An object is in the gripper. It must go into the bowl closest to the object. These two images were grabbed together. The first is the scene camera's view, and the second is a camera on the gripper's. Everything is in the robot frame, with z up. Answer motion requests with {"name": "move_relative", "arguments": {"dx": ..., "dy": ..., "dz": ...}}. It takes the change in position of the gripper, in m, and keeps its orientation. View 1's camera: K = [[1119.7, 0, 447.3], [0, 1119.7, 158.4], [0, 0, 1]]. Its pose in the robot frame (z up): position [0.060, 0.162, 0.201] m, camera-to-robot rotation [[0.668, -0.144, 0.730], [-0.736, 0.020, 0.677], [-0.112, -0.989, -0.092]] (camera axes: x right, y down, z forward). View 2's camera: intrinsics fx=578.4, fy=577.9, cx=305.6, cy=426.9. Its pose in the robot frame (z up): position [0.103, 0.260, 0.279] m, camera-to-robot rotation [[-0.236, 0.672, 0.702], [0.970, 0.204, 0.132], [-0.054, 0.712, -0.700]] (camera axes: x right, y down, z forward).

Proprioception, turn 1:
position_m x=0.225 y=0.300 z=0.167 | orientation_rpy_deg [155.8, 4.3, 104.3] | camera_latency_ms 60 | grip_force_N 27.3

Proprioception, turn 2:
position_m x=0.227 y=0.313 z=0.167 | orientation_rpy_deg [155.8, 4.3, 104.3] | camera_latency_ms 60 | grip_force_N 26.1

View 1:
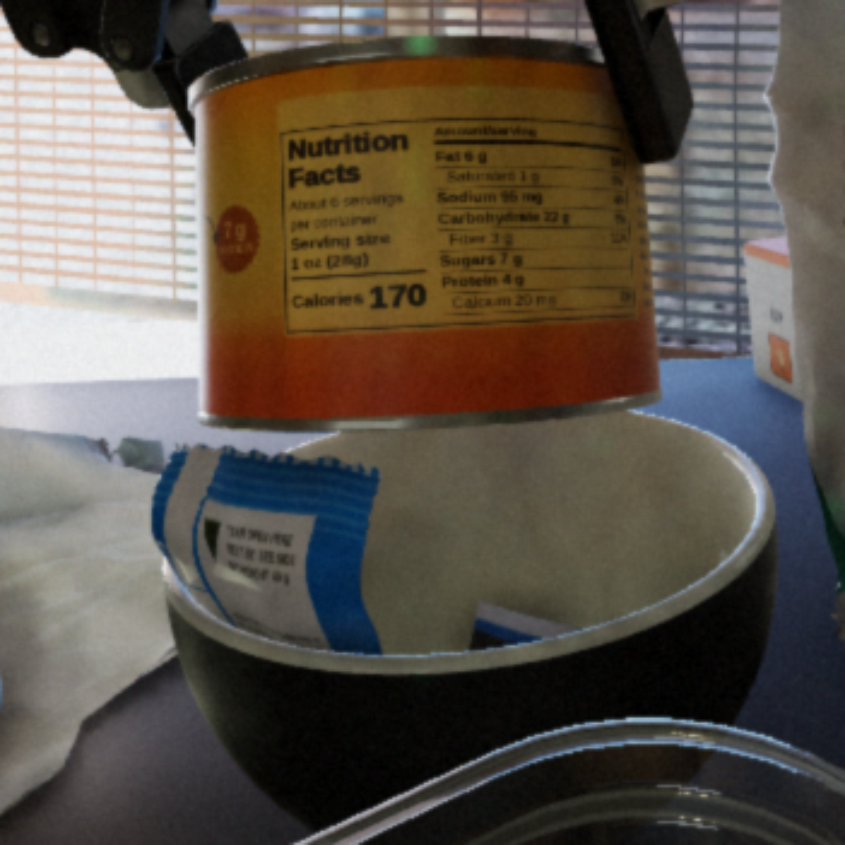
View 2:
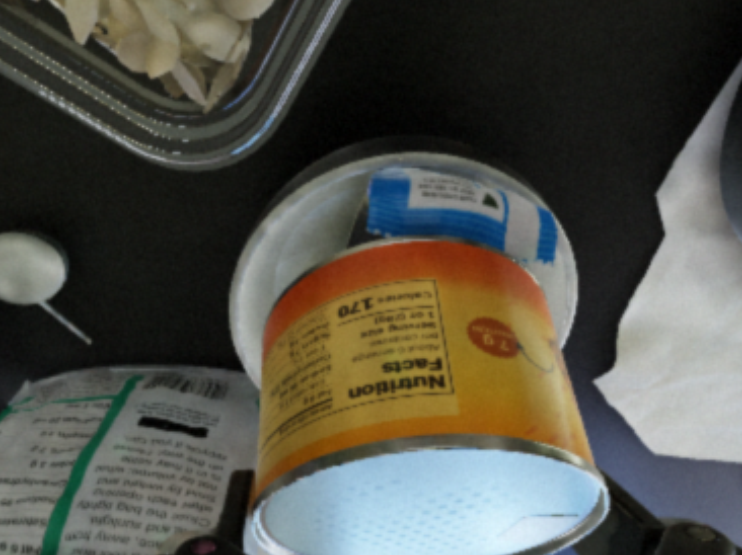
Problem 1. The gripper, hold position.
{"name": "move_relative", "arguments": {"dx": 0.000, "dy": 0.000, "dz": 0.000}}
